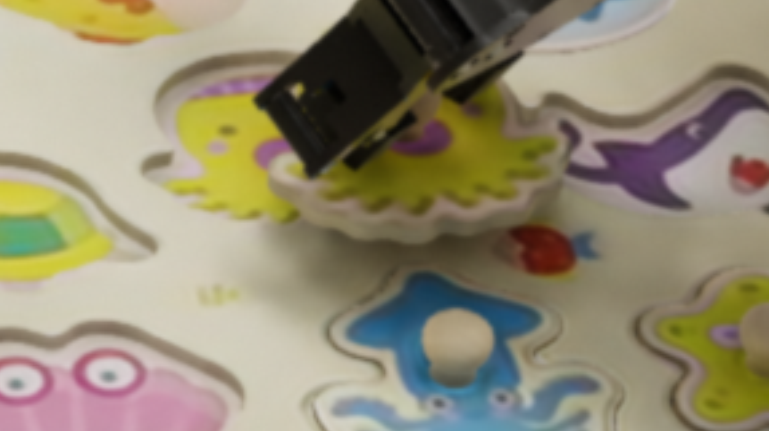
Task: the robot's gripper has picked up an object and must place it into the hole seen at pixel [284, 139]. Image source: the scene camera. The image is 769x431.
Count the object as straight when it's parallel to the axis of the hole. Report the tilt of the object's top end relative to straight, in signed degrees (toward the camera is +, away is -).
+3°
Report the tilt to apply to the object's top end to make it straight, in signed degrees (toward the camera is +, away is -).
-3°
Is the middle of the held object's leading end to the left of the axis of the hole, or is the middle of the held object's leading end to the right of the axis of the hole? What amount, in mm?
right, 25 mm
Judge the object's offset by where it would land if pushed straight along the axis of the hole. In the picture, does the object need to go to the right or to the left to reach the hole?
It needs to go to the left.
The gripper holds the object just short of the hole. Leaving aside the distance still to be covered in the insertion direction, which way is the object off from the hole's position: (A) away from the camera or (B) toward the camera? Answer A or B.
B
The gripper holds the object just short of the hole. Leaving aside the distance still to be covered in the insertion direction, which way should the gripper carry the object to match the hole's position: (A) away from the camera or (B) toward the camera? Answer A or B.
A
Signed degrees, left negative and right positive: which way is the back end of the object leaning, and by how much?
+2°
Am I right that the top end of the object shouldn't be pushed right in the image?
Yes
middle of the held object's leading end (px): (410, 151)
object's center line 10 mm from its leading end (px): (417, 110)
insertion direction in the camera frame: [-0.05, 0.76, 0.65]
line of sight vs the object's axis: 51 degrees
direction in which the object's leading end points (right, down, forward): [-0.07, 0.71, 0.70]
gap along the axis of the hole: 13 mm
